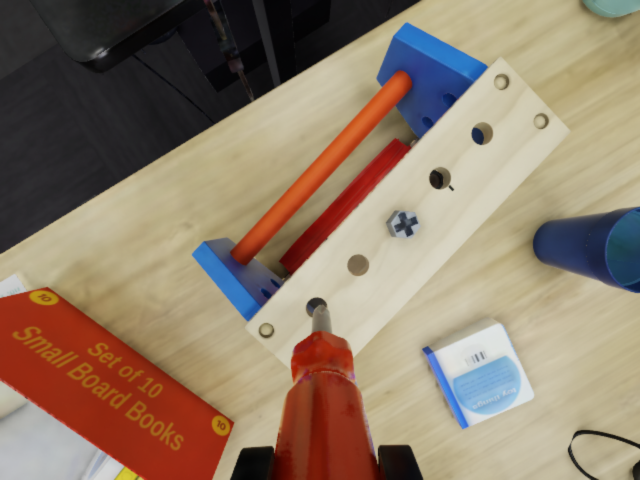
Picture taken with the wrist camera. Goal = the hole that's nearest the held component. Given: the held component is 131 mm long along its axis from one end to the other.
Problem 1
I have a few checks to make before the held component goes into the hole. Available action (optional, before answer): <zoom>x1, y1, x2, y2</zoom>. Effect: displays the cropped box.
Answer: <zoom>270, 240, 370, 340</zoom>
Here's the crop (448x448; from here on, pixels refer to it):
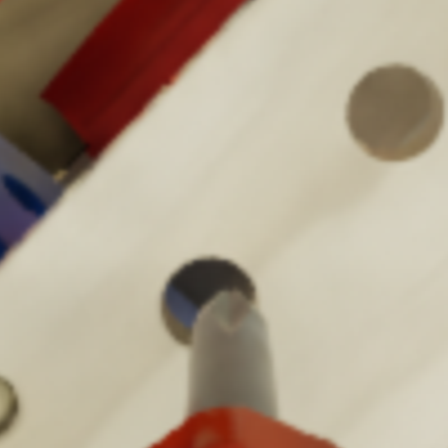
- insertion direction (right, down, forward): [-0.03, -0.06, 1.00]
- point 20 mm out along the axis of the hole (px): (212, 354)
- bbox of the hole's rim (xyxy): [161, 257, 258, 352]
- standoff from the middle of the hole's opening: 17.6 mm
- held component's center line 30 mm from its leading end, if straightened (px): (238, 393)
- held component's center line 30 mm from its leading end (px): (232, 411)
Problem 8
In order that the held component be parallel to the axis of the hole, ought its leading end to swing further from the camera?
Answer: yes
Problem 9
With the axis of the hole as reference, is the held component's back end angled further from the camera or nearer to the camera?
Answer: further
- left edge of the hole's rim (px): (161, 309)
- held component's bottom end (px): (229, 303)
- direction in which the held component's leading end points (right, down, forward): [-0.01, -0.13, 0.99]
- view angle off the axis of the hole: 19°
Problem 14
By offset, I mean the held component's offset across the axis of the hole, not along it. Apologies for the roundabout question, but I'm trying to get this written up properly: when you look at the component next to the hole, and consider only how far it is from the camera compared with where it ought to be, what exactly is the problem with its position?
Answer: It's too close to the camera
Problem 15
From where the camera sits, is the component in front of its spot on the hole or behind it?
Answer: in front
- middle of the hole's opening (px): (210, 305)
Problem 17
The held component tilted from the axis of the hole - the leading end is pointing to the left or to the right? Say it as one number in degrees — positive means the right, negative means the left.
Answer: 2
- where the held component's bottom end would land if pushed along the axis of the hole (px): (225, 265)
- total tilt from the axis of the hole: 4°
